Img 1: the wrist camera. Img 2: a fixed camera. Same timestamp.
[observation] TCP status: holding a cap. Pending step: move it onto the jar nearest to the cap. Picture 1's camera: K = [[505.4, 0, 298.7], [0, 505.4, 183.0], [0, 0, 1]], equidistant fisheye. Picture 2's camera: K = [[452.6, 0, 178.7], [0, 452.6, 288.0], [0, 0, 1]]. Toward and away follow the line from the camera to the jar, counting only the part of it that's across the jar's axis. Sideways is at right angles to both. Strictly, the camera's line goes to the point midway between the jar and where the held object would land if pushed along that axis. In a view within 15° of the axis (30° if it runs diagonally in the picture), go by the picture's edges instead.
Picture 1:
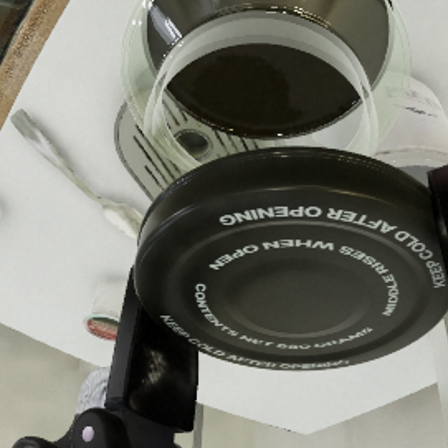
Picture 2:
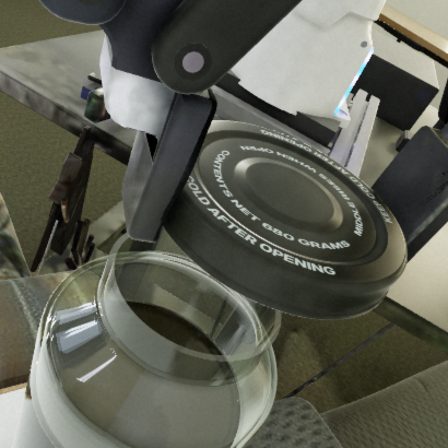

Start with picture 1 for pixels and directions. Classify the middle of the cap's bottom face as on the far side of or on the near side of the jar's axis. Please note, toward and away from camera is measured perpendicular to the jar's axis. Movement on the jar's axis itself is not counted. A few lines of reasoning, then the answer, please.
Picture 1: leading end at [297, 266], jar at [260, 142]
Picture 2: leading end at [272, 220], jar at [198, 284]
Let g be the gap along the axis, d the offset away from picture 1's camera, and s the offset to the right in picture 1
s ≈ 8.8 mm
In picture 1 it looks 25.7 mm out along the axis: 0.62 g + 0.79 d - 0.04 s = 25.7
In picture 2 it looks 24.2 mm out along the axis: 0.78 g - 0.63 d + 0.03 s = 24.2
Solving: g = 35.1 mm, d = 5.4 mm
Final answer: Far side
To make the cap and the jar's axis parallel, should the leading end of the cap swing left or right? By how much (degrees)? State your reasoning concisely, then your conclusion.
Leading end at [297, 266]
10 mm back along its center line: [296, 306]
If it were straight, that would be at [297, 305]
The difference has a component of 1.1 px left
At about 5.01 px/mm, that's 1.1 / 5.01 = 0.2 mm
Its back end leans asin(0.2 / 10) = 1° that way, so its leading end points right
Final answer: Left, 1°
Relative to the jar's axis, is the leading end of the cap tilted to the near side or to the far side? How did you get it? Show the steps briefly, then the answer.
If it were straight, the cap would be seen about 52° from end-on
It's seen about 54° from end-on
Its back end leans 54 - 52 = 2° to the far side, so its leading end points to the near side
Final answer: Near side
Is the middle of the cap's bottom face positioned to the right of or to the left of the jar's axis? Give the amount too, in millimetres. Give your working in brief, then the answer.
Leading end at [297, 266], jar at [260, 142]
Gap along the axis ≈ 35.3 mm
Pushed straight on, it lands at [294, 159]
Its miss has a component of 34.2 px right
Scale that way ≈ 3.88 px/mm
Offset = 34.2 / 3.88 = 8.8 mm
Final answer: Right, 8.8 mm
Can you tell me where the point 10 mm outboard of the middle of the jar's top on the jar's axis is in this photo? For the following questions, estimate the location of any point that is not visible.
[259, 167]
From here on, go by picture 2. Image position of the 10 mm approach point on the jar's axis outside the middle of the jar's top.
[210, 262]
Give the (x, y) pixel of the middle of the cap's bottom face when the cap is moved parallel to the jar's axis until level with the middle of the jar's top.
[218, 306]
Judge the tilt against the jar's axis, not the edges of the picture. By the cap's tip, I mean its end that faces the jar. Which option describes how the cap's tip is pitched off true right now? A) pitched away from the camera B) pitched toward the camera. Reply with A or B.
A
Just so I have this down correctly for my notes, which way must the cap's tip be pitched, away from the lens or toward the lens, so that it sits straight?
Toward
